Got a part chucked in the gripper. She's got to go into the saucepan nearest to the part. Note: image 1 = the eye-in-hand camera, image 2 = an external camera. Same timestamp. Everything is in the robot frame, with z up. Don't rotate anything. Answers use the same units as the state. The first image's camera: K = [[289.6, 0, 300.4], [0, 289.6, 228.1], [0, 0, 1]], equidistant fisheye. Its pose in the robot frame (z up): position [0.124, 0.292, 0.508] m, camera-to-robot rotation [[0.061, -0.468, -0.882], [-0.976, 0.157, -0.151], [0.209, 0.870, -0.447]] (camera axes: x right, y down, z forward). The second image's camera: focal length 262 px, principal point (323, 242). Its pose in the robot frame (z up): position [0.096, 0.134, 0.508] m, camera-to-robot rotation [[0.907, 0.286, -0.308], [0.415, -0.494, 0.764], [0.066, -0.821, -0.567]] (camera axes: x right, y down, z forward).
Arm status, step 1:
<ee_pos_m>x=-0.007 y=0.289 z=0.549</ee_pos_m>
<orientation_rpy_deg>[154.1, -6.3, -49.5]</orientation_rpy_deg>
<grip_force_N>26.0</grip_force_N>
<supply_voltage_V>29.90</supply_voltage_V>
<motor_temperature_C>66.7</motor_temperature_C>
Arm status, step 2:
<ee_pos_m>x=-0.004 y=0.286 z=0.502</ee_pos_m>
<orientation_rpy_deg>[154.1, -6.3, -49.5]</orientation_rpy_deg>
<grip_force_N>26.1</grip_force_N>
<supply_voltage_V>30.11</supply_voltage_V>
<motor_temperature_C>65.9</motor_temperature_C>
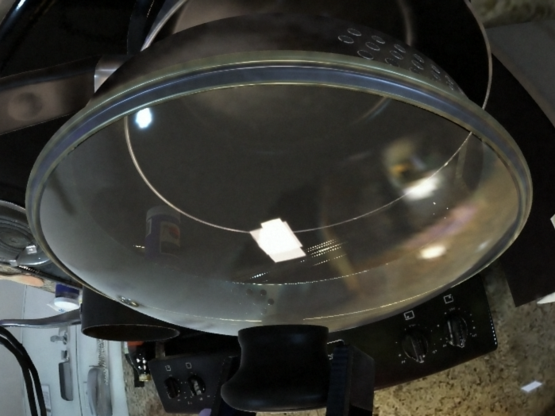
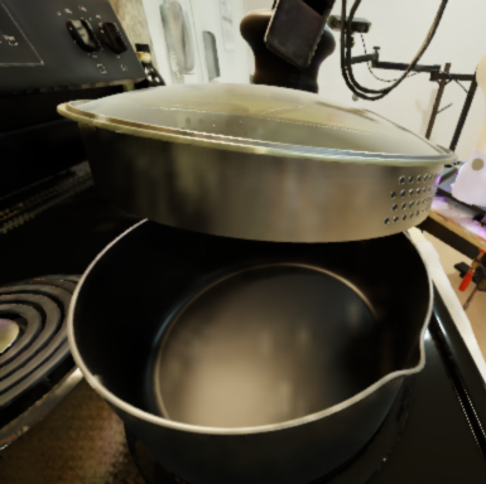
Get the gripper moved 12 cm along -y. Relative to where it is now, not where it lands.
x=0.000 y=-0.120 z=0.000
